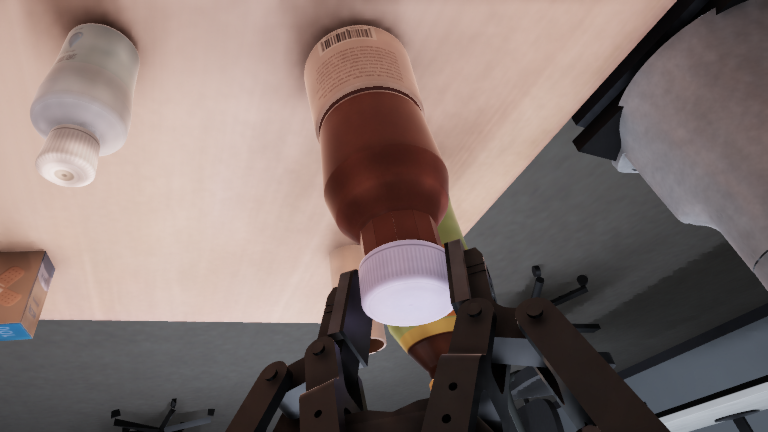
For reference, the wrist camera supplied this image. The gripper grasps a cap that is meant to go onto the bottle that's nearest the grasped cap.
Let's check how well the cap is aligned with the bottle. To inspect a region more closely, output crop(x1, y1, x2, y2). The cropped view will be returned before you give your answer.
crop(340, 200, 470, 330)
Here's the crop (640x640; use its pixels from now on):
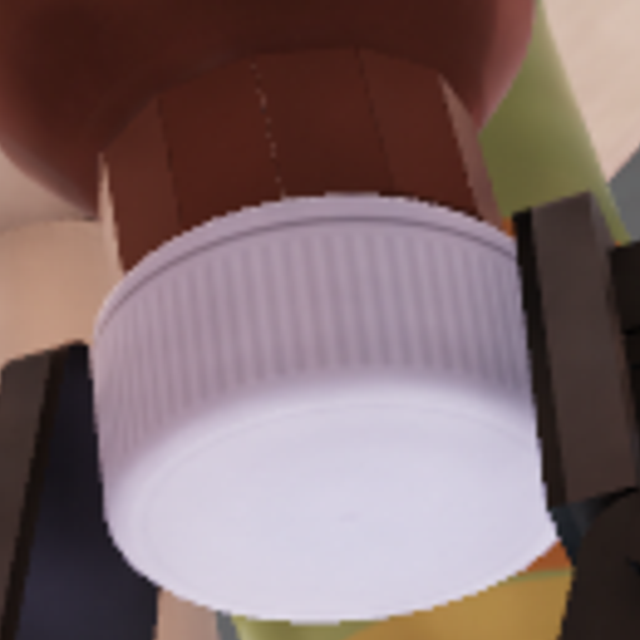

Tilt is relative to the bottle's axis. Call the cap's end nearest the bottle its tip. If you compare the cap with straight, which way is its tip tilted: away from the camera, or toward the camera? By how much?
Away from the camera, 5 degrees

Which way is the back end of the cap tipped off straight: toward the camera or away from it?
The back end is tipped toward the camera.

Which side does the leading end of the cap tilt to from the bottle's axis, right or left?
Right

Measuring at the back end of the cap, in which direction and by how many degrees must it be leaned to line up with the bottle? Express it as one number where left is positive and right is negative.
-6°
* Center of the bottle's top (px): (316, 305)
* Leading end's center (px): (323, 329)
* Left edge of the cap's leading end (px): (96, 361)
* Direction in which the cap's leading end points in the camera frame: [-0.06, -0.75, 0.65]
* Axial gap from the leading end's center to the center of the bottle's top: 2.5 mm
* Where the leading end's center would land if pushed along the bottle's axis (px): (318, 305)
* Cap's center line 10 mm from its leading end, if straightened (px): (346, 429)
